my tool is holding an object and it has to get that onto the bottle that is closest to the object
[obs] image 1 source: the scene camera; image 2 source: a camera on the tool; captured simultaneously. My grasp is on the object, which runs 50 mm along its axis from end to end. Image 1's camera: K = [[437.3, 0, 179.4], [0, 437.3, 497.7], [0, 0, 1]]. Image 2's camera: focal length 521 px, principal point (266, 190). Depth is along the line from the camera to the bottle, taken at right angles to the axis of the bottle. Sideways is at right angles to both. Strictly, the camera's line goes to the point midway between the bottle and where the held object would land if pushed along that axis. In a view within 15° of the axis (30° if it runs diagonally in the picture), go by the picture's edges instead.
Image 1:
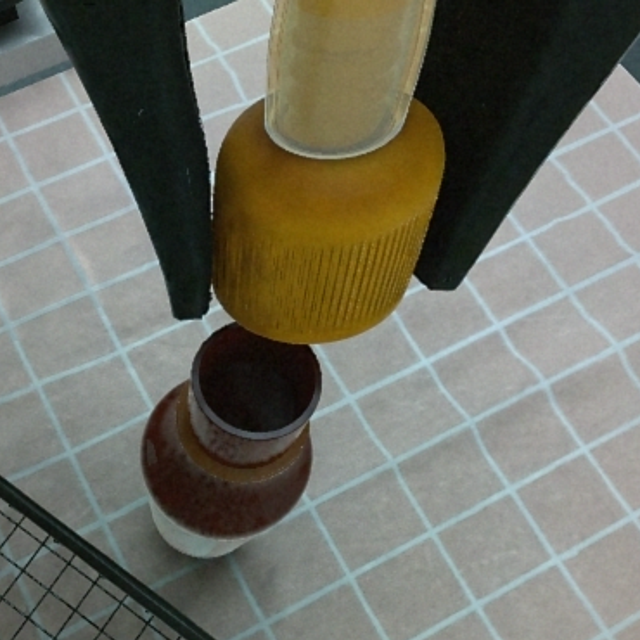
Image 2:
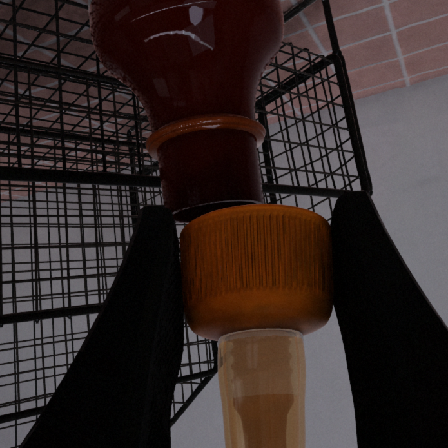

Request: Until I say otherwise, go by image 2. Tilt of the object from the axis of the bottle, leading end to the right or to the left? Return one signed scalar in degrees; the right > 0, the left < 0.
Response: 5.5
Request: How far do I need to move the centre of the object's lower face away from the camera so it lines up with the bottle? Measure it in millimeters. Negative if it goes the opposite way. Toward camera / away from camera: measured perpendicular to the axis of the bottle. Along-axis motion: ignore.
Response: 14.2
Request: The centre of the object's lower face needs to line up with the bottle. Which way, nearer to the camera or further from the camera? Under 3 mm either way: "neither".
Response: Further
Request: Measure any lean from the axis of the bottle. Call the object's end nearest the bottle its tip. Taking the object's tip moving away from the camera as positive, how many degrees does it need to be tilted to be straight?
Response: -12.8°
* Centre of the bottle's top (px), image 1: (257, 377)
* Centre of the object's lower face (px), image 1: (306, 272)
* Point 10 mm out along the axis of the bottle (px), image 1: (268, 347)
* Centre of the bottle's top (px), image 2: (215, 212)
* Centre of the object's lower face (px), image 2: (255, 234)
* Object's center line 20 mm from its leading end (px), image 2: (261, 327)
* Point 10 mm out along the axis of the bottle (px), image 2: (220, 252)
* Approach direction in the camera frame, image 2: [-0.15, -0.96, 0.22]
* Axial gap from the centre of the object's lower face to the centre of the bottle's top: 8.9 mm
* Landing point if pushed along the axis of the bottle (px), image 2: (249, 194)
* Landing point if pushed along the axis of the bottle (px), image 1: (292, 305)
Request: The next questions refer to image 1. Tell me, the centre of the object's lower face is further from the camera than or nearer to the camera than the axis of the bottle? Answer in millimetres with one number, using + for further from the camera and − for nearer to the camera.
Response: 16.5
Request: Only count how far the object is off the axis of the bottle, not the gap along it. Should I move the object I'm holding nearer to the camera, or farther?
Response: I should move it nearer.
